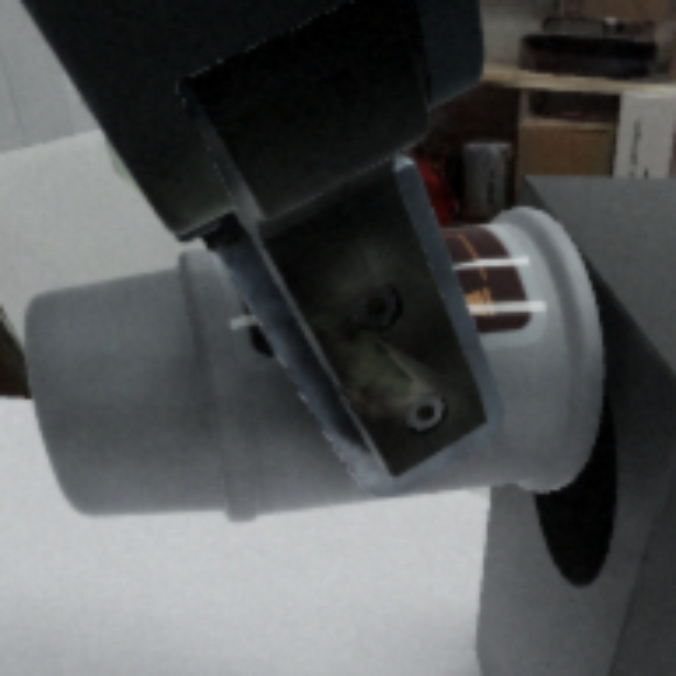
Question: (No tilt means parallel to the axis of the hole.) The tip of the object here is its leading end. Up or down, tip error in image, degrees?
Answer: Up 5°
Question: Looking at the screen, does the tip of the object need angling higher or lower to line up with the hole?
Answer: Lower
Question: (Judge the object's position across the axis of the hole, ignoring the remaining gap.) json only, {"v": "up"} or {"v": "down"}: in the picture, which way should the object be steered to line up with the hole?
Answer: {"v": "down"}
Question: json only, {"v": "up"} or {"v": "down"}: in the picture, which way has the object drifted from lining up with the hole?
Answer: {"v": "up"}
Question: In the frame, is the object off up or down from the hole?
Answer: up
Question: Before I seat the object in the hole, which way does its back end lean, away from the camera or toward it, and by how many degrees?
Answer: Toward the camera, by 8 degrees.
